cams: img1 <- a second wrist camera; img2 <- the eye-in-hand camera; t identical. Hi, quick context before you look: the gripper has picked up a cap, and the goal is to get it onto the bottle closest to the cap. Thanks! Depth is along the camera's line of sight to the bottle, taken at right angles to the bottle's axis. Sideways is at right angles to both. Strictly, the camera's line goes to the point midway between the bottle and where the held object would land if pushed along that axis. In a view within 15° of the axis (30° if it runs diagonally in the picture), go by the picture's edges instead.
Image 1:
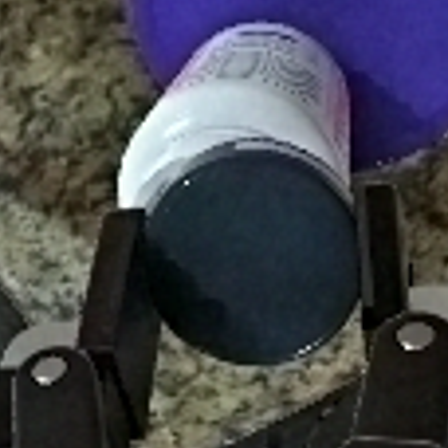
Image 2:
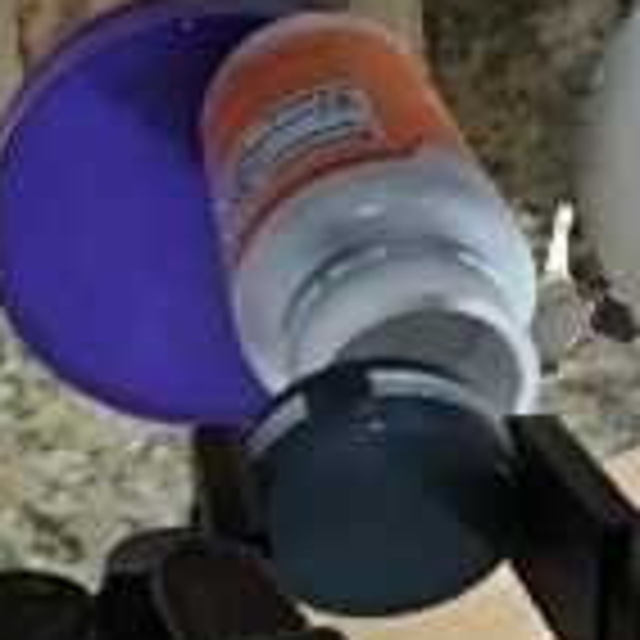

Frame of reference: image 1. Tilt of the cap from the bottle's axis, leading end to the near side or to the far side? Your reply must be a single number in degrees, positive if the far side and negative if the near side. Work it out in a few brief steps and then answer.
If it were straight, the cap would be seen about 23° from end-on
It's seen about 20° from end-on
Its tail end leans 23 - 20 = 3° to the near side, so its leading end points to the far side
Answer: 3
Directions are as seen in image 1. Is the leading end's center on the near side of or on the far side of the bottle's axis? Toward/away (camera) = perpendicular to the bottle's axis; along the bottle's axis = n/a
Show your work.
Image 1: leading end at (257, 240), bottle at (217, 240)
Image 2: leading end at (369, 459), bottle at (419, 394)
Let g be the gap along the axis, d the offset away from image 1's camera, and s the offset to the right in image 1
s ≈ 7.3 mm
In image 1 it looks -2.4 mm out along the axis: 0.4 g + 0.91 d - 0.04 s = -2.4
In image 2 it looks 6.5 mm out along the axis: 0.64 g - 0.56 d - 0.52 s = 6.5
Solving: g = 10.2 mm, d = -6.8 mm
Answer: Near side
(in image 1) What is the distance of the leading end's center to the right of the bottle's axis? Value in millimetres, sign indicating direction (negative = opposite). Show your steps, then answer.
Leading end at (257, 240), bottle at (217, 240)
Gap along the axis ≈ 10.1 mm
Pushed straight on, it lands at (262, 220)
Its miss has a component of 38.0 px right
Scale that way ≈ 5.2 px/mm
Offset = 38.0 / 5.2 = 7.3 mm
Answer: 7.3
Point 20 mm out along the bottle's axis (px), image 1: (202, 284)
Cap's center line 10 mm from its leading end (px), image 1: (253, 260)
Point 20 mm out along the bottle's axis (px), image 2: (453, 483)
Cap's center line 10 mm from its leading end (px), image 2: (382, 509)
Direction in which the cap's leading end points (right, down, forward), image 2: [-0.04, -0.57, 0.82]
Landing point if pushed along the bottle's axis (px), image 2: (356, 416)
